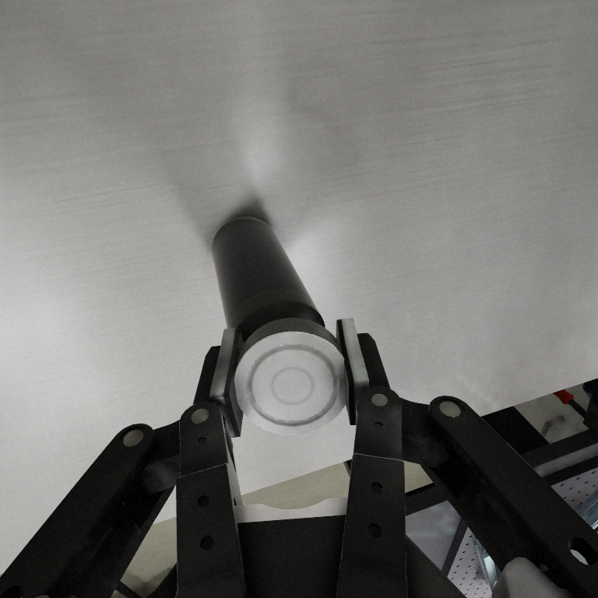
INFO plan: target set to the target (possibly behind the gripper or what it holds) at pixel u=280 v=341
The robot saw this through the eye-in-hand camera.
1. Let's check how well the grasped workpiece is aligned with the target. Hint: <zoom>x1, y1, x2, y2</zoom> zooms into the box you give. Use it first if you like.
<zoom>180, 280, 360, 460</zoom>
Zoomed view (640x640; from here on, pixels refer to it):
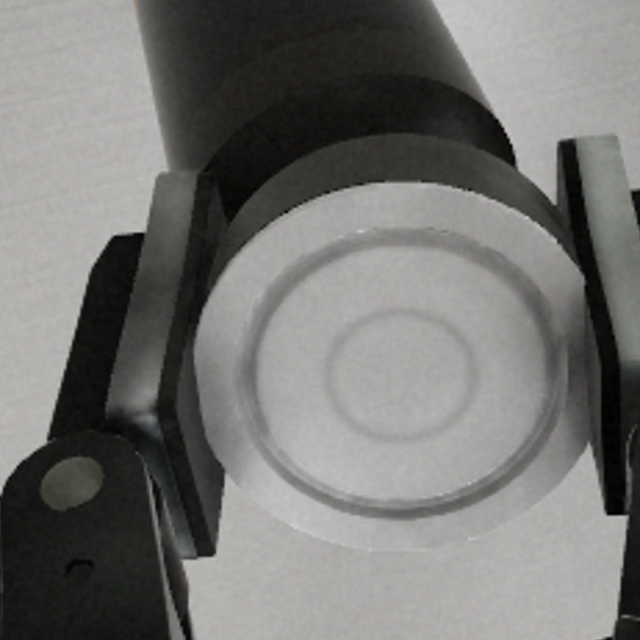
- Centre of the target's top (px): [356, 216]
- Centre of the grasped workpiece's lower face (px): [398, 312]
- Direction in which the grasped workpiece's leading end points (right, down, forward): [-0.03, -0.31, 0.95]
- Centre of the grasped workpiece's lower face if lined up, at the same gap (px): [396, 323]
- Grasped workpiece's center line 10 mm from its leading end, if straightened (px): [425, 381]
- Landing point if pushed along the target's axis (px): [358, 205]
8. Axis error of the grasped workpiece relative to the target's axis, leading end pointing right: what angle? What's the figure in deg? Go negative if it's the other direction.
9
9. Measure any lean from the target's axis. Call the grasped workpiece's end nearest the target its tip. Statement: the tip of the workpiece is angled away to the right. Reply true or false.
true
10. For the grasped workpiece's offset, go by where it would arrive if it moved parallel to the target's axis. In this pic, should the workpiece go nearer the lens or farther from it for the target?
Farther
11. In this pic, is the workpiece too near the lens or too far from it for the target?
Too near
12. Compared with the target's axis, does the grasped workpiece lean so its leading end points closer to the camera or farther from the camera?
Farther
